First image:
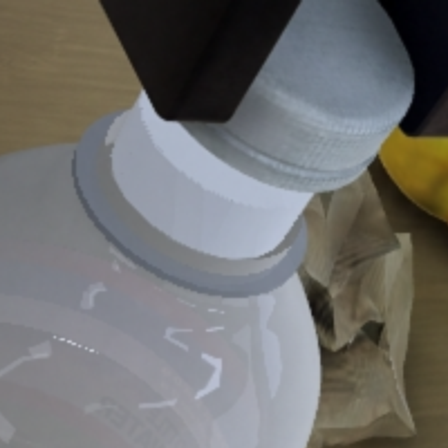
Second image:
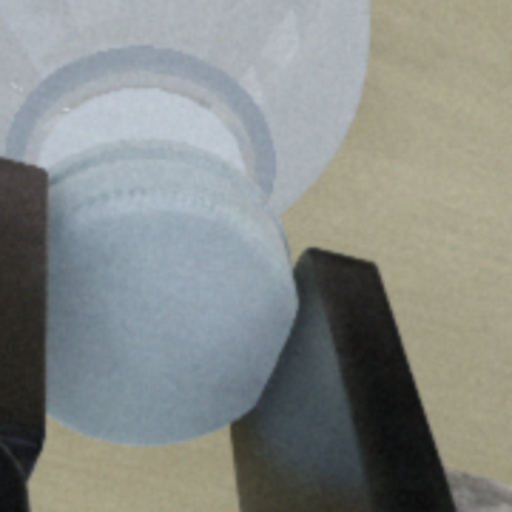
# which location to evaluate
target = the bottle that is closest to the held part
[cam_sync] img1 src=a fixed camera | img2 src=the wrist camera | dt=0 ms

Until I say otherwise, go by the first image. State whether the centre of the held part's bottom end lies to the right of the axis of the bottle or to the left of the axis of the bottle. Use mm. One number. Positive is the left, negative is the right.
-0.3
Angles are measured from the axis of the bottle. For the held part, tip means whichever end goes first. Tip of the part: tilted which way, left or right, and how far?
4.0° to the left
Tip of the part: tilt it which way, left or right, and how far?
4.0° to the right
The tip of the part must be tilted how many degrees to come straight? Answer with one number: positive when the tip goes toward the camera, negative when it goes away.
+4.2°
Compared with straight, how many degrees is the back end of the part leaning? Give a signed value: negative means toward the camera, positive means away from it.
-4.2°
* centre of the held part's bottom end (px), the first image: [263, 91]
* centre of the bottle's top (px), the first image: [234, 136]
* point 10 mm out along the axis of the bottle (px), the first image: [271, 75]
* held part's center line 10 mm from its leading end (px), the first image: [306, 34]
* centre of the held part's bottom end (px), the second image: [141, 269]
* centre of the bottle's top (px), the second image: [142, 227]
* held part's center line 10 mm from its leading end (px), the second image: [148, 323]
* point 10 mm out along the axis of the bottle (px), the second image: [145, 285]
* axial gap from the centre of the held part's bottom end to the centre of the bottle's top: 7.5 mm
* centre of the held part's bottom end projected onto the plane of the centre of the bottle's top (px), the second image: [139, 226]
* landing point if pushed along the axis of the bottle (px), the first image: [236, 136]
